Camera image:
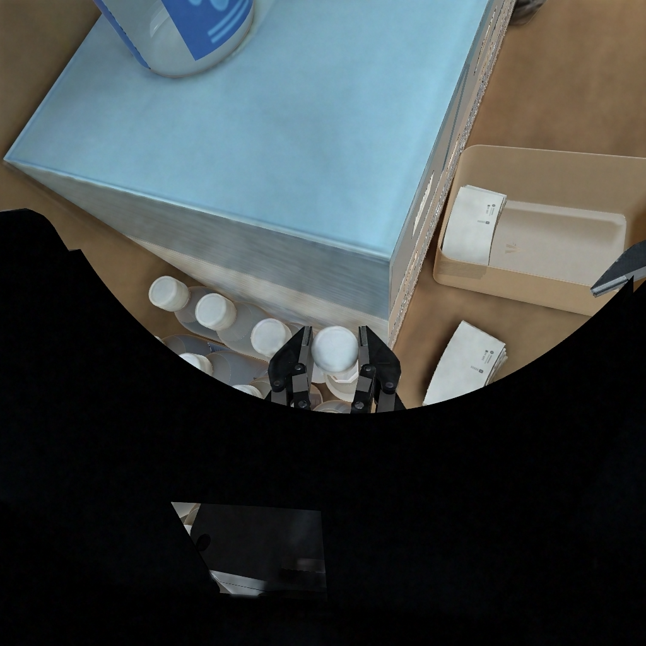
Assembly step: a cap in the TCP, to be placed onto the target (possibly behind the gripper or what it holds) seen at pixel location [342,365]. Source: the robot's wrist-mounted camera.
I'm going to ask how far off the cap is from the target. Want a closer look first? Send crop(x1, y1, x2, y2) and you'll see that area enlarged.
crop(300, 290, 400, 390)
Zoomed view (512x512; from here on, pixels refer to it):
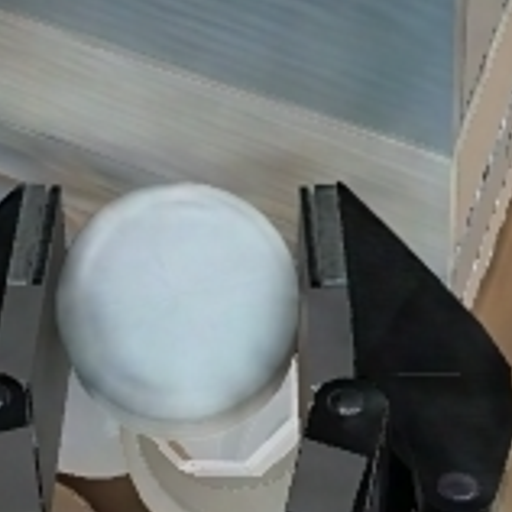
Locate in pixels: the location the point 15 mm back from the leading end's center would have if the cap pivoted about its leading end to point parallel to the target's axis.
(161,306)
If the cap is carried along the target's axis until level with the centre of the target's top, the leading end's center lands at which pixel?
(203,344)
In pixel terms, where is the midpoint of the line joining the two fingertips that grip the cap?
(182,271)
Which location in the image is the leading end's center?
(181,324)
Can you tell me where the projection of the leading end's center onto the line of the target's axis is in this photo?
(194,368)
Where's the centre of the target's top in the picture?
(215,385)
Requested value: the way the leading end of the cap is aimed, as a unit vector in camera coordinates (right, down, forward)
[0.07, 0.31, 0.95]
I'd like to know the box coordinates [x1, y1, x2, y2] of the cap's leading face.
[65, 213, 297, 441]
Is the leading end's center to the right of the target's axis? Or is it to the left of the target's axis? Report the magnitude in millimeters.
Left, 1.8 mm
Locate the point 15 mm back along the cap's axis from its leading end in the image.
(177,299)
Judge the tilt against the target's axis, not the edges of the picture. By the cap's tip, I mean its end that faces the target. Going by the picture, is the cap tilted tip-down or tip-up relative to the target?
tip-down
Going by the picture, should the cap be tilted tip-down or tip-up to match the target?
tip-up
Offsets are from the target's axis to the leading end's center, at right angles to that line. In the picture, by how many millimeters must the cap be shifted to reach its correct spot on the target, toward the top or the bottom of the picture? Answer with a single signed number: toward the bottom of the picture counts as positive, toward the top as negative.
+6.2 mm
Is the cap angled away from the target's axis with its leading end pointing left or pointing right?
Left
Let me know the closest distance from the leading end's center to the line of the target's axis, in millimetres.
6.4 mm
